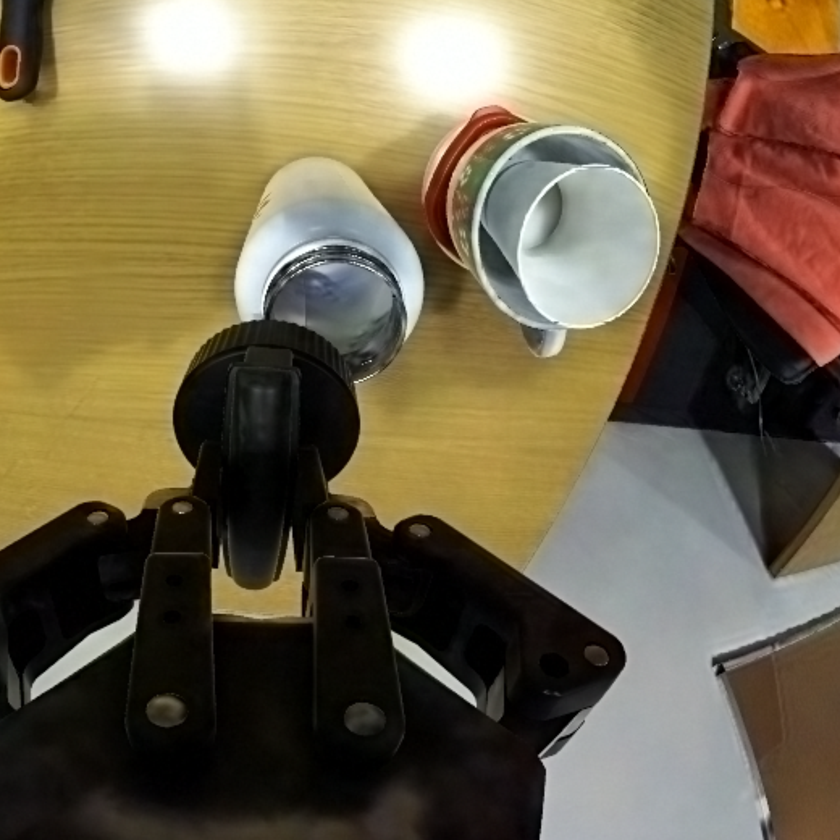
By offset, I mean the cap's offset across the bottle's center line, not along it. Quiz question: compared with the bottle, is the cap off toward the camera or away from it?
Away from it
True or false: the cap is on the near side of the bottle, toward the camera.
False
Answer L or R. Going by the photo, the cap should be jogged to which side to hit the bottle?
R
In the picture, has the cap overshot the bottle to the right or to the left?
It has overshot to the left.
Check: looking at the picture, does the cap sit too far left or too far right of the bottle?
Too far left
